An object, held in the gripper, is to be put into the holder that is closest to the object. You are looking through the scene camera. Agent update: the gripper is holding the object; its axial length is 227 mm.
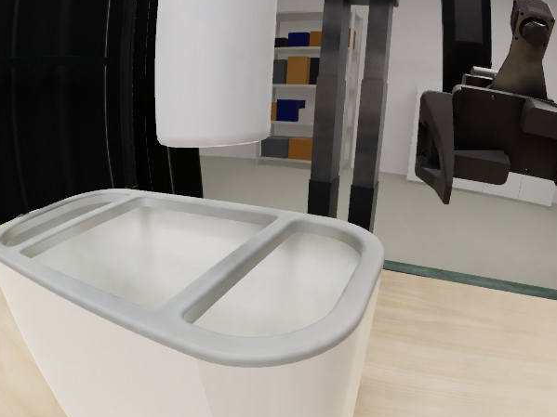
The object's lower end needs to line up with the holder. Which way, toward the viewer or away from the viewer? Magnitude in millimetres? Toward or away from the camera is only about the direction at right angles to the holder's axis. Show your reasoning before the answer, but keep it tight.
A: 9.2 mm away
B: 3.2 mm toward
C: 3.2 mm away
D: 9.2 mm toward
Bottom at (213, 140), holder at (298, 262)
Gap along the axis ≈ 31.6 mm
Pushed straight in, it lands at (219, 270)
Its miss has a component of 5.9 px toward the viewer
Scale that way ≈ 1.84 px/mm
Offset = 5.9 / 1.84 = 3.2 mm
=> C
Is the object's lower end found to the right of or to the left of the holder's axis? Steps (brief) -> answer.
Bottom at (213, 140), holder at (298, 262)
Gap along the axis ≈ 31.6 mm
Pushed straight in, it lands at (219, 270)
Its miss has a component of 79.4 px to the left
Scale that way ≈ 3.96 px/mm
Offset = 79.4 / 3.96 = 20.1 mm
=> Left
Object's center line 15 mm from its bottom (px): (213, 71)
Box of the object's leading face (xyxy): [157, 134, 269, 148]
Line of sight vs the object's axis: 83°
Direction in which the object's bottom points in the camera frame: [-0.06, 0.90, 0.44]
